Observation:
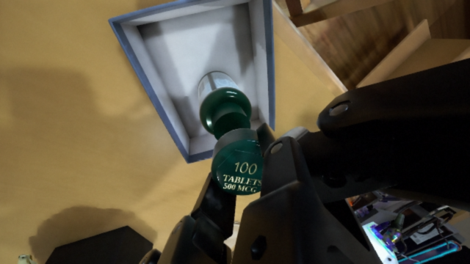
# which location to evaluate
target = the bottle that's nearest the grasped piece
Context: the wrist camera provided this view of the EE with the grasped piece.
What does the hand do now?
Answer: Tilt the grasped piece's rear end 5° right and 12° farther from the camera, pivoting on its leading end. Shift the grasped piece 4.1 mm closer to the camera. Then push it straight on.
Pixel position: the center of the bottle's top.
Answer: [232, 129]
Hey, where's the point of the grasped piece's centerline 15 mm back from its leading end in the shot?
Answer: [245, 168]
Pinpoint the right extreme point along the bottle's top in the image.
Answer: [250, 122]
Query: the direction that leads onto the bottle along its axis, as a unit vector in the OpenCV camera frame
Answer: [-0.22, -0.55, 0.81]
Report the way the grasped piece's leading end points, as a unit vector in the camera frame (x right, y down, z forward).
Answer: [-0.08, -0.41, 0.91]
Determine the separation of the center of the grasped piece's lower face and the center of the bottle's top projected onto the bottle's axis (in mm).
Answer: 26.2 mm
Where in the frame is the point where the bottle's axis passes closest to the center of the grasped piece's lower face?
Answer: [240, 150]
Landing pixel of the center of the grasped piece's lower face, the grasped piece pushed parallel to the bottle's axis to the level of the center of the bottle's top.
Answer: [233, 133]
